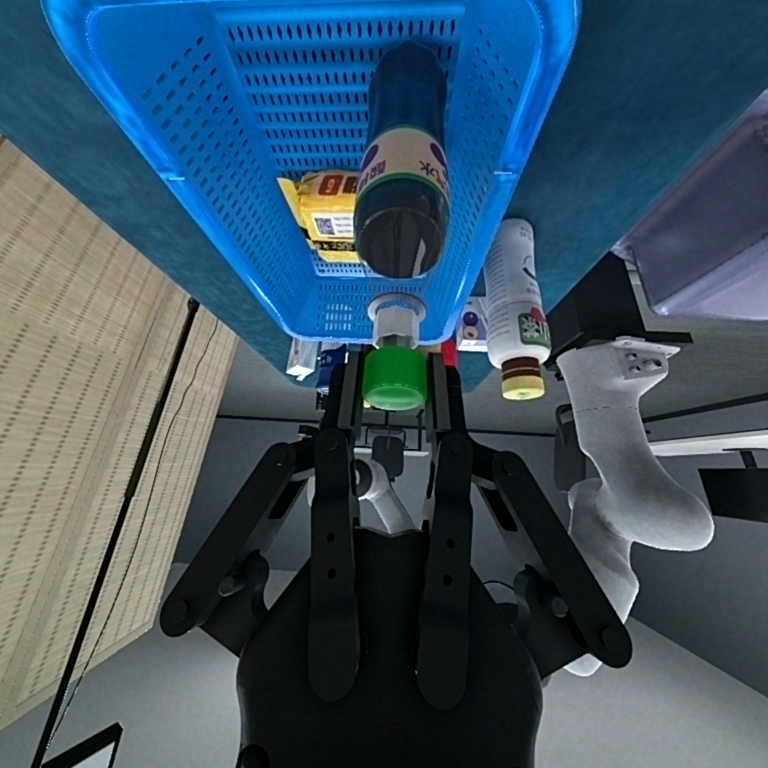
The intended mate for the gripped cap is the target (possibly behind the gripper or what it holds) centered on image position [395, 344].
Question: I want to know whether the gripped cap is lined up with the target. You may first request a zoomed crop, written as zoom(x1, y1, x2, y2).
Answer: zoom(330, 290, 470, 430)
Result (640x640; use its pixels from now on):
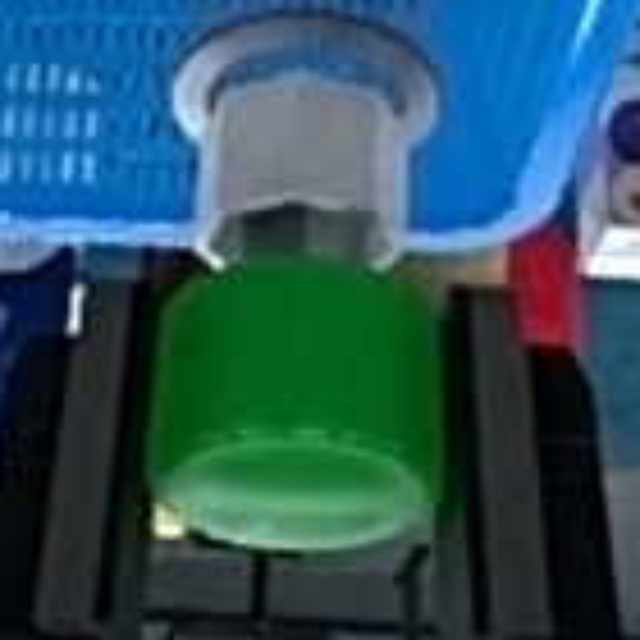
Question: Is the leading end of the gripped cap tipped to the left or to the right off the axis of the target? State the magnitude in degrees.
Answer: 1° left
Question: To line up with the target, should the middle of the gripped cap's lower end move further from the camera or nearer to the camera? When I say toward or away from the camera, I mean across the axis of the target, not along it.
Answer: further
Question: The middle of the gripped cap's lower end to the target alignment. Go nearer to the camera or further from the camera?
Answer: further
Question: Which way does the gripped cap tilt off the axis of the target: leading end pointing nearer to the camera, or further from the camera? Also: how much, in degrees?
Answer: 9° further
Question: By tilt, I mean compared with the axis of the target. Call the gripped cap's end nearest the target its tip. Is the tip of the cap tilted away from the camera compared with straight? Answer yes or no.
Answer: yes
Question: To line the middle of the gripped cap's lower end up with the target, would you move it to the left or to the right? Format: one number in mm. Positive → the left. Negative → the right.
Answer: +0.6
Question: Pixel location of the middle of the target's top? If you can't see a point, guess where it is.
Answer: x=298, y=248
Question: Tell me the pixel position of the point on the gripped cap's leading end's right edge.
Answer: x=439, y=344
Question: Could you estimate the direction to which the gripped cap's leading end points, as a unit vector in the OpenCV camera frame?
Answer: [0.05, -0.88, 0.47]
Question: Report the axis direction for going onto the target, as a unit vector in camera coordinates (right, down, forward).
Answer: [0.06, -0.95, 0.32]
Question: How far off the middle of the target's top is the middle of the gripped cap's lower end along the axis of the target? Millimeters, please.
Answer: 15.0 mm
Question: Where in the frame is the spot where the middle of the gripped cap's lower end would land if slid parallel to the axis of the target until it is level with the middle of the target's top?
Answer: x=304, y=217
